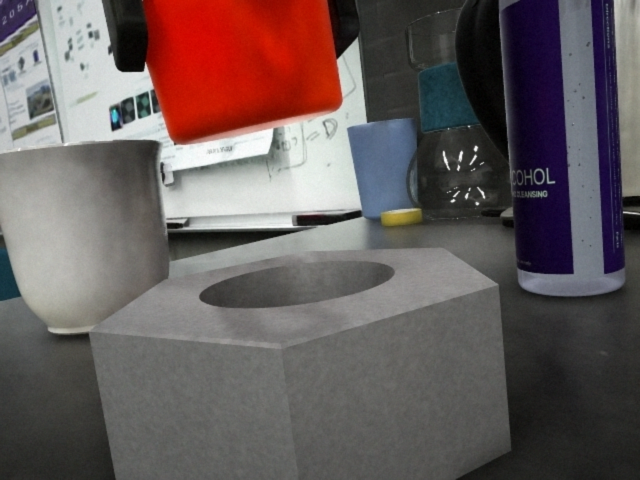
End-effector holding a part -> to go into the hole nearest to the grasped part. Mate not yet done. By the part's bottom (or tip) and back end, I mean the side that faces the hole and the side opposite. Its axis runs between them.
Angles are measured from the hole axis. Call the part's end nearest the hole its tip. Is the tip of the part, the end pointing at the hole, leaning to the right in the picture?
Yes

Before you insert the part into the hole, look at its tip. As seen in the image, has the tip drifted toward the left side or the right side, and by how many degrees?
The right side, 5.8 degrees

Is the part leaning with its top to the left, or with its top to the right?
Top to the left

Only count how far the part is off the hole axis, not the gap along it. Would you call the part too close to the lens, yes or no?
No

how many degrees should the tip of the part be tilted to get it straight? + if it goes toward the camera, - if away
+3.0°

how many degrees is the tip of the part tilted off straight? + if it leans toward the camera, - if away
-3.0°

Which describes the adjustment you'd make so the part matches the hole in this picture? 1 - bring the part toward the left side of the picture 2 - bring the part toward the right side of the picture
2
